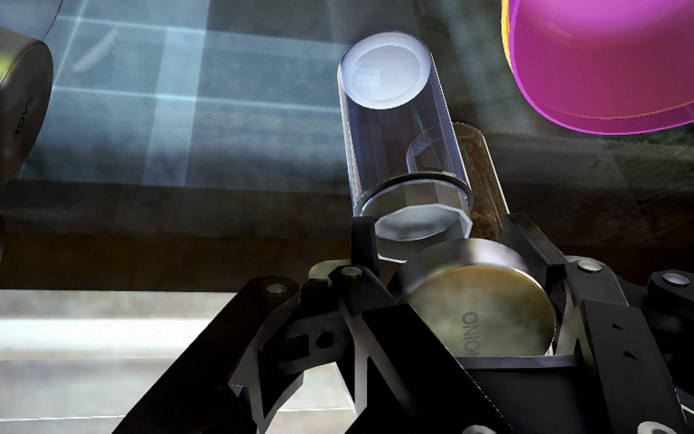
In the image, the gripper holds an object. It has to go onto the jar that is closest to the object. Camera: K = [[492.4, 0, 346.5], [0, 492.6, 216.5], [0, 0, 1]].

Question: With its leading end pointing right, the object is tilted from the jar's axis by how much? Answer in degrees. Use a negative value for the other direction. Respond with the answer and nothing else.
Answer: -4
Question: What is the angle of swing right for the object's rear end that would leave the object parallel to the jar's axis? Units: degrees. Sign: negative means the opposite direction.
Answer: -4
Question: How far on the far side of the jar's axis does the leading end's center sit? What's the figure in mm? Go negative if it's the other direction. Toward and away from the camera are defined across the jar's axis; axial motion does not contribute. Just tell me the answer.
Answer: -16.6
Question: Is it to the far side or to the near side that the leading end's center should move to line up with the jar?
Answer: far side
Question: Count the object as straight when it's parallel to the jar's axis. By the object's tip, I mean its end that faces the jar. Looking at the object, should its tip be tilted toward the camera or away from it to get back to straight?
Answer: toward
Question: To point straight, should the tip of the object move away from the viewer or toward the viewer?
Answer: toward
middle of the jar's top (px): (418, 236)
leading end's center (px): (459, 306)
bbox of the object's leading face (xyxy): [381, 237, 538, 367]
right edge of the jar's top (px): (472, 224)
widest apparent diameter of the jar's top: 108 px
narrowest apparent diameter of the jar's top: 55 px
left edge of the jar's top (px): (365, 246)
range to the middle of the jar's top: 17.3 cm
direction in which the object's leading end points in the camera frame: [-0.02, -0.43, 0.90]
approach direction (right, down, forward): [-0.09, -0.82, 0.57]
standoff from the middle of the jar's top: 35.1 mm
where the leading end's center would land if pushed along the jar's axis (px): (435, 204)
